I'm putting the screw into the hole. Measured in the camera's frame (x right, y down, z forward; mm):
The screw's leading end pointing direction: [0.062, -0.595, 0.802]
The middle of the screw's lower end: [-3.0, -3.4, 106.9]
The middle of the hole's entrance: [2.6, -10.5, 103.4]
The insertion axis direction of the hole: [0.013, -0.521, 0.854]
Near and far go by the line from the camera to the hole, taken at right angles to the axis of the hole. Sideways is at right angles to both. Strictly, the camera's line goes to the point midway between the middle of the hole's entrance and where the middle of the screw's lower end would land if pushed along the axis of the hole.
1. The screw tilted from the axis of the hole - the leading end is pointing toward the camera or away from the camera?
Toward
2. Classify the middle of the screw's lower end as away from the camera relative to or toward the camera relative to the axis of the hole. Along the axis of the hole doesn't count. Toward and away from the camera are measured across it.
Away
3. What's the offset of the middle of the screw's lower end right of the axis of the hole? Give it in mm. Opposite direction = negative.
-5.3
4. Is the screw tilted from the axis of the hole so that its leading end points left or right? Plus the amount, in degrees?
Right, 3 degrees
